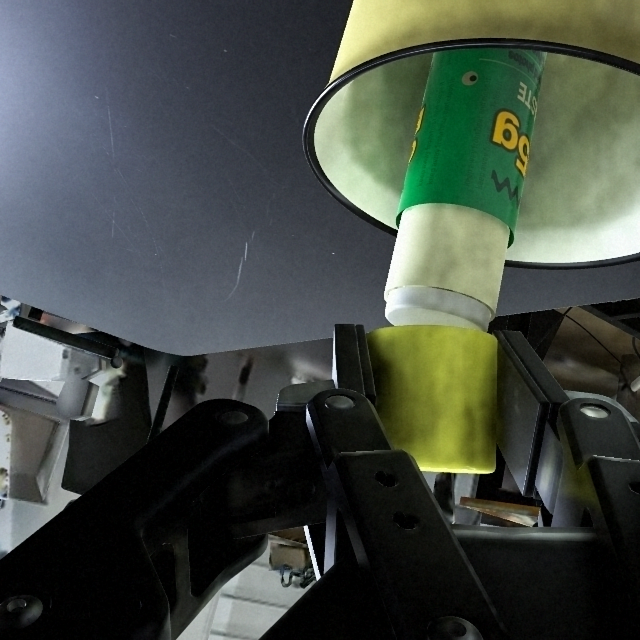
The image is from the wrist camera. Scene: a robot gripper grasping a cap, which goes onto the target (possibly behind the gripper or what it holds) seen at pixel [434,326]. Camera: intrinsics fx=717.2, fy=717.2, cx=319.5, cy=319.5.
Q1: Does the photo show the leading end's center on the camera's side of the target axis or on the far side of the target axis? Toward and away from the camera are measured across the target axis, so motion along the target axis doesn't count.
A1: Camera's side

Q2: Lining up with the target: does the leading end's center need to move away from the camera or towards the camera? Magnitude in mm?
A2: 4.8 mm away

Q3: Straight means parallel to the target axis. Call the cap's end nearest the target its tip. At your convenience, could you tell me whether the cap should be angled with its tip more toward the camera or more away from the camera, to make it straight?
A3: Away

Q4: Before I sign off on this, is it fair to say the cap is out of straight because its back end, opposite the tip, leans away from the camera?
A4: Yes

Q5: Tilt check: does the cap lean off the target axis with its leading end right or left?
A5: Left

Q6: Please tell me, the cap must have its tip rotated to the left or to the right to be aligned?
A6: To the right.
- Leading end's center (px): [430, 339]
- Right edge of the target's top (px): [486, 336]
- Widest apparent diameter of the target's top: 104 px
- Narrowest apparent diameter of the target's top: 30 px
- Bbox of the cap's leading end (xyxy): [365, 324, 496, 351]
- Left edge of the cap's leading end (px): [365, 336]
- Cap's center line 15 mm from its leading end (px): [428, 403]
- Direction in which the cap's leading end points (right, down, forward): [0.06, -0.97, 0.22]
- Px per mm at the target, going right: 4.2
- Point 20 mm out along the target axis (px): [417, 406]
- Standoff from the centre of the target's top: 4.8 mm
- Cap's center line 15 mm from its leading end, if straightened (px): [417, 401]
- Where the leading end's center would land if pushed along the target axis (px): [434, 319]
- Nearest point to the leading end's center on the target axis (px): [430, 344]
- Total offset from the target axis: 4.8 mm
